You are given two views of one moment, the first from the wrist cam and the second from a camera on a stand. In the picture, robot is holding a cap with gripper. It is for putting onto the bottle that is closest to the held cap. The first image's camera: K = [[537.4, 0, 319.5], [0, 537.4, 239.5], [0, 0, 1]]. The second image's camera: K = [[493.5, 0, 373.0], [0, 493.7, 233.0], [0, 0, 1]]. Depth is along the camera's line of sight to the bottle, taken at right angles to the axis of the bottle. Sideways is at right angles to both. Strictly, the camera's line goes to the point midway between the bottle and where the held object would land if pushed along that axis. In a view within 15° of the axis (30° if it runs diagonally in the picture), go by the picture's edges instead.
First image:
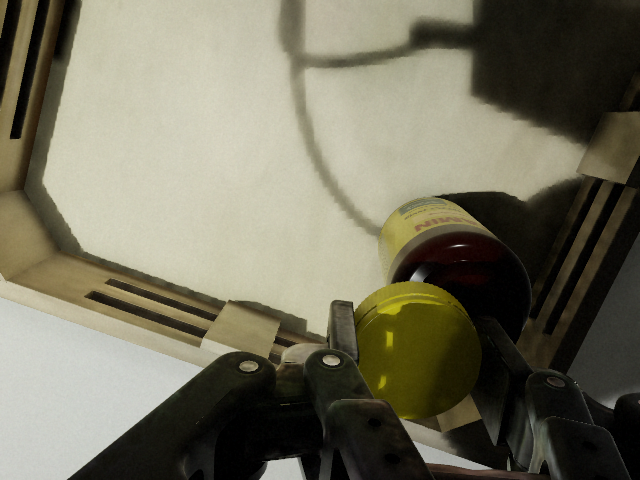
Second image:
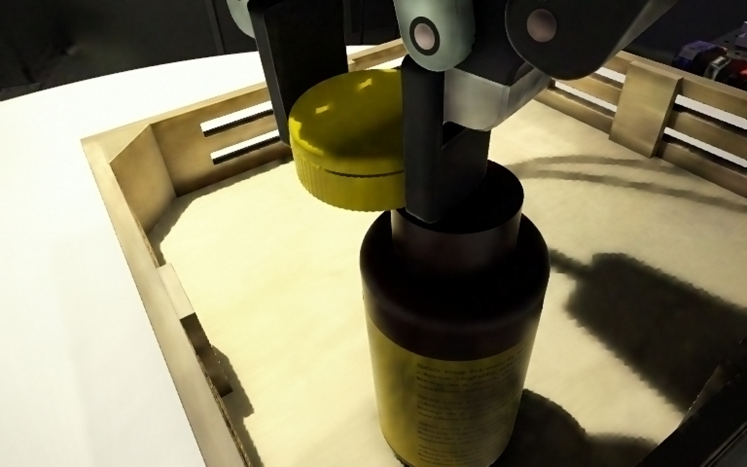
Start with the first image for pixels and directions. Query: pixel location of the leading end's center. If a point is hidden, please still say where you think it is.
(408, 340)

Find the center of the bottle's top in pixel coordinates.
(472, 322)

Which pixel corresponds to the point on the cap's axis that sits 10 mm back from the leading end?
(413, 355)

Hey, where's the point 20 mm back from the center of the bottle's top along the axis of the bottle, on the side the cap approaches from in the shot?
(487, 348)

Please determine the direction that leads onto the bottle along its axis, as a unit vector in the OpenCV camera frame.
[0.06, -0.22, 0.97]

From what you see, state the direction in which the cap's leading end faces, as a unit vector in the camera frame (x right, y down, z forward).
[0.02, -0.28, 0.96]

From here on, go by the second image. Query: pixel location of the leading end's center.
(375, 158)

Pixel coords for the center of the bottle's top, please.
(455, 190)

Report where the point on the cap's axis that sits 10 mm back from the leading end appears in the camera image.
(372, 124)

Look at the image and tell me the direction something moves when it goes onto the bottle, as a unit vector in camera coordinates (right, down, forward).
[0.07, 0.75, 0.66]

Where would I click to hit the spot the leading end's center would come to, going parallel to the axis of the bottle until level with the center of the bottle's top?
(376, 173)

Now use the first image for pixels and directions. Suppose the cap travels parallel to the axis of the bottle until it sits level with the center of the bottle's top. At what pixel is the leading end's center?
(407, 334)

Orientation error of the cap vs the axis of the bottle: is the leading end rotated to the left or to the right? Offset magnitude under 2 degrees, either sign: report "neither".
neither

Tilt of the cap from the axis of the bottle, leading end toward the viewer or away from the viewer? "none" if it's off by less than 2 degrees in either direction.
Toward

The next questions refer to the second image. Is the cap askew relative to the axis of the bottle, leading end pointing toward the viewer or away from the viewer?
Away

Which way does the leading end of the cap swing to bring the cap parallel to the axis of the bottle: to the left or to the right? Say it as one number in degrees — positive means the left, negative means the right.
0
